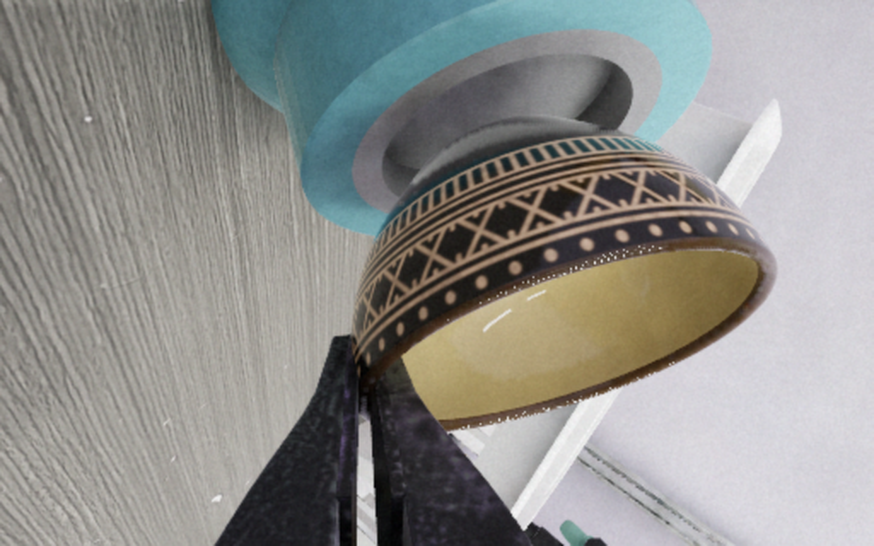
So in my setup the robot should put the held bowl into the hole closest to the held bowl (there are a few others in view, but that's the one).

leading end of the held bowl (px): (498, 173)
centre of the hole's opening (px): (507, 141)
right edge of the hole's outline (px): (633, 93)
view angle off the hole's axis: 62°
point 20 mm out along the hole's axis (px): (527, 195)
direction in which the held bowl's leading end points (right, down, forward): [-0.26, -0.86, 0.44]
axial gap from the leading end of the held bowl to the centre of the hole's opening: 0.0146 m
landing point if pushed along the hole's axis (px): (484, 133)

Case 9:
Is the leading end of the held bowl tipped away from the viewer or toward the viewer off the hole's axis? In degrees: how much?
away, 6°

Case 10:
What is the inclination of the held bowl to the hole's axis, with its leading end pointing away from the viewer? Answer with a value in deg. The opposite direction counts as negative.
+6

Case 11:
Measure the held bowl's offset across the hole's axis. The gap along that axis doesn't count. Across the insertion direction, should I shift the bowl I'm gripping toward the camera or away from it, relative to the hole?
I should shift it away from the camera.

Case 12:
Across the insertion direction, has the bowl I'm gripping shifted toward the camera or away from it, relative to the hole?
It has shifted toward the camera.
